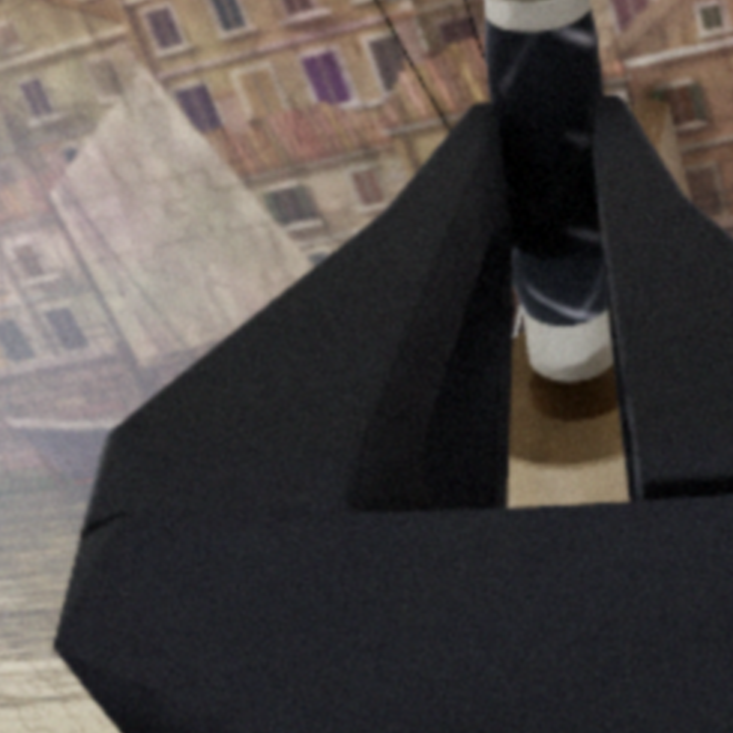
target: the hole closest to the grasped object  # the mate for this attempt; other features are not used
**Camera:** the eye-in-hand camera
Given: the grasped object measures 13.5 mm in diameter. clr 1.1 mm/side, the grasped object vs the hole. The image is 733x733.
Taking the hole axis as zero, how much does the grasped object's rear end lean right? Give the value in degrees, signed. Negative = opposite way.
+9
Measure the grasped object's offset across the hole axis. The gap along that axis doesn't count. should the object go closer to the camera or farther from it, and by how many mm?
closer to the camera, 2.0 mm
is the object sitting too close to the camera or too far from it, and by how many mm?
too far from the camera, 2.0 mm
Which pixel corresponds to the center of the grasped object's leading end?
x=573, y=352
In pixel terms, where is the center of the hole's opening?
x=585, y=379
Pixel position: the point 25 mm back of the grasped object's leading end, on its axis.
x=556, y=191
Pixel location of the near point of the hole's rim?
x=598, y=417
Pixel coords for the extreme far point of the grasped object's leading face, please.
x=565, y=326
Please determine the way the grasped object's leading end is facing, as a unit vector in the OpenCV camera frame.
[0.05, 0.85, 0.53]
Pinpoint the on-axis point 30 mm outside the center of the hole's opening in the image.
x=526, y=192
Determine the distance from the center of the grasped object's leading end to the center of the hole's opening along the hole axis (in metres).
0.0034
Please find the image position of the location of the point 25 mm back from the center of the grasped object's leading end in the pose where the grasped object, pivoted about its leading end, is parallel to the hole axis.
x=523, y=196
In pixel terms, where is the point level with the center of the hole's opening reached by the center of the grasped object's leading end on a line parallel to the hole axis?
x=579, y=371
